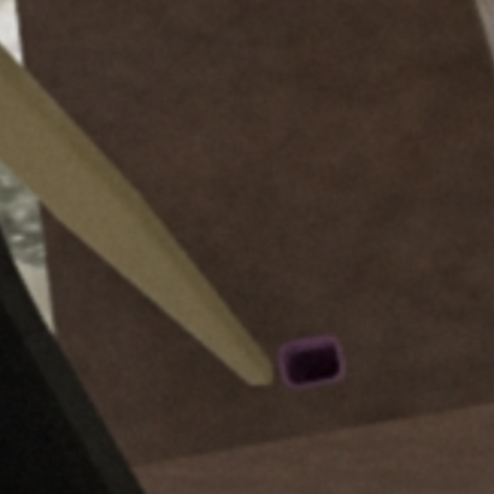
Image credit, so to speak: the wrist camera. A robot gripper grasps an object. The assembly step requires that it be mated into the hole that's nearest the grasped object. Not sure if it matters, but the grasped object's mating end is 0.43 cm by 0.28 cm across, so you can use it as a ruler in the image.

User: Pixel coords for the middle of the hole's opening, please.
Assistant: [311, 361]
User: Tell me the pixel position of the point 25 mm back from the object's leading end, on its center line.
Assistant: [170, 279]
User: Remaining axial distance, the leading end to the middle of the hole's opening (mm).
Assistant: 5.8 mm
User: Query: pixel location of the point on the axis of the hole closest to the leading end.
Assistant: [292, 340]
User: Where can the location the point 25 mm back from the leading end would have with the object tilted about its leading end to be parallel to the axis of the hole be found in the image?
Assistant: [167, 274]
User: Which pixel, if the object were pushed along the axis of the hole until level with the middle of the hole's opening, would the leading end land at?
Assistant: [279, 393]
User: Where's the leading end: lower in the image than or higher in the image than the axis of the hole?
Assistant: lower
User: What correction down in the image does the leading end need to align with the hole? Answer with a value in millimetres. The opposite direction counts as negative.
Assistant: -2.4
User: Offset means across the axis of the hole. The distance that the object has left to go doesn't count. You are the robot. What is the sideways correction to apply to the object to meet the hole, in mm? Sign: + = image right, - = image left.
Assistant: +3.9 mm
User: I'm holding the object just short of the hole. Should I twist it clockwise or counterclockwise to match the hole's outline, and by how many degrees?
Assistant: Counterclockwise, 7.0 degrees.
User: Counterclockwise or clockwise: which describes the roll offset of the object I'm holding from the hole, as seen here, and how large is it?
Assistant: Clockwise, 7.0°.
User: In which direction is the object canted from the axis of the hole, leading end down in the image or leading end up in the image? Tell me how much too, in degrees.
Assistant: 1.2° up
